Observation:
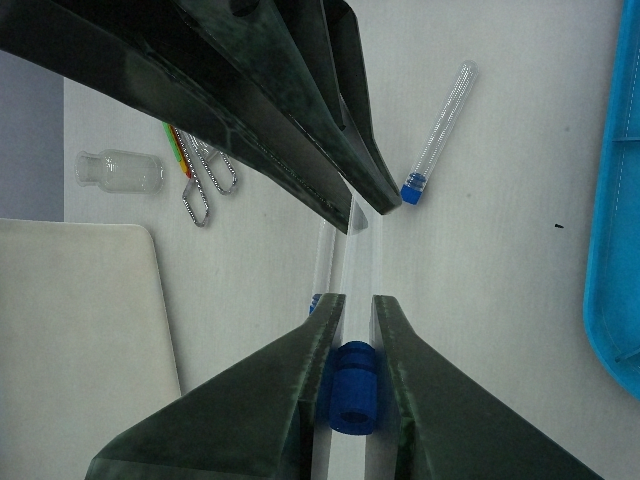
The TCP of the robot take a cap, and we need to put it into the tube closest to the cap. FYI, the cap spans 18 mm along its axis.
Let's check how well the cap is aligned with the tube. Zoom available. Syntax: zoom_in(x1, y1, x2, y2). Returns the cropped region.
zoom_in(300, 300, 430, 430)
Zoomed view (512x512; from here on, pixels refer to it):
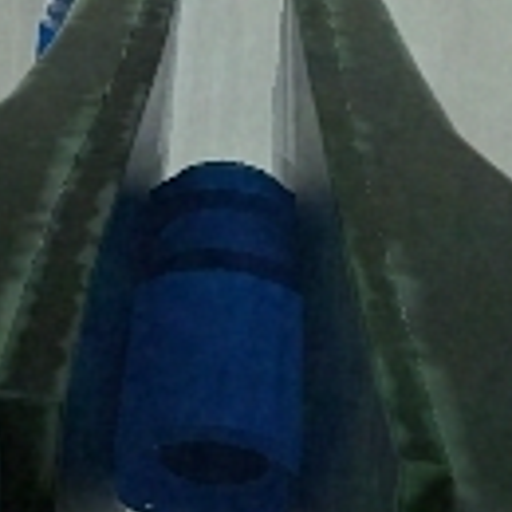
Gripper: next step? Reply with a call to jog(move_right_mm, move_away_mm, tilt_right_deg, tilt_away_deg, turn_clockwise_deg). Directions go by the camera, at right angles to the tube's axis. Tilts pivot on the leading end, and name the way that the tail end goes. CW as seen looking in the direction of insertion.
jog(-0.1, 0.4, -1, -5, 0)
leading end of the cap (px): [226, 198]
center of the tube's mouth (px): [224, 193]
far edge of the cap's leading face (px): [223, 244]
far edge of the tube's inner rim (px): [221, 246]
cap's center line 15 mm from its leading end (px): [214, 431]
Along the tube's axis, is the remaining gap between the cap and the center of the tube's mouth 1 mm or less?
yes
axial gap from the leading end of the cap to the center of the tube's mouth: 1 mm
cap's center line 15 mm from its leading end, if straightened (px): [211, 418]
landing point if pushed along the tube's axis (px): [227, 188]
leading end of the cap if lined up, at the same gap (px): [224, 202]
